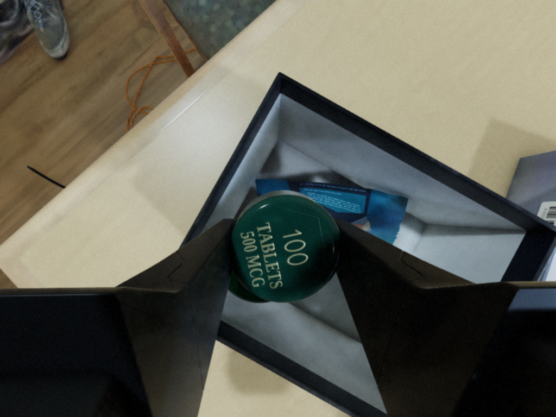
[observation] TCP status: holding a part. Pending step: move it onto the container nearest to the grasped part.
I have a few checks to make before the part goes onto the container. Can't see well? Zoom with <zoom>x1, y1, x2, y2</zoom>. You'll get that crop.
<zoom>150, 80, 380, 310</zoom>
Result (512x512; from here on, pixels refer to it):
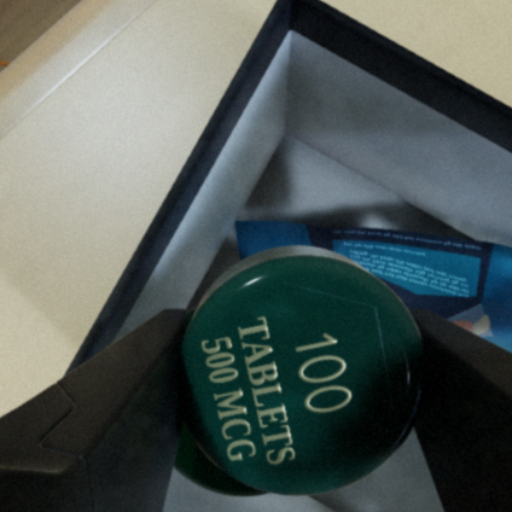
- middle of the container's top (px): (238, 416)
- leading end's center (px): (295, 351)
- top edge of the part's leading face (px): (297, 244)
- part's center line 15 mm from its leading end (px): (302, 378)
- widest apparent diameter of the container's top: 151 px
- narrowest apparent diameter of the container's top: 149 px
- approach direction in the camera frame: [-0.02, 0.01, 1.00]
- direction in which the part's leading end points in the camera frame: [-0.06, -0.18, 0.98]
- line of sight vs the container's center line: 12 degrees

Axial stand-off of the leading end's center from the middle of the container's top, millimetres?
Can't tell exactly from nearly end-on: probably 2 to 16 mm. A look from the side would help.
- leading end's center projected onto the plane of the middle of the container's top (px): (293, 344)

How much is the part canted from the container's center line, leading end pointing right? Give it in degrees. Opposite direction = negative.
-2

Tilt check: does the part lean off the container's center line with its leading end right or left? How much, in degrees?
left, 2 degrees

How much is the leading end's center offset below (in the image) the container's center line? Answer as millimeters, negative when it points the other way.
-14.8

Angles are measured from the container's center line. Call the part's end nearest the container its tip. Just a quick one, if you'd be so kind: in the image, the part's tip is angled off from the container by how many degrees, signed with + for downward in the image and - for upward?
-11°
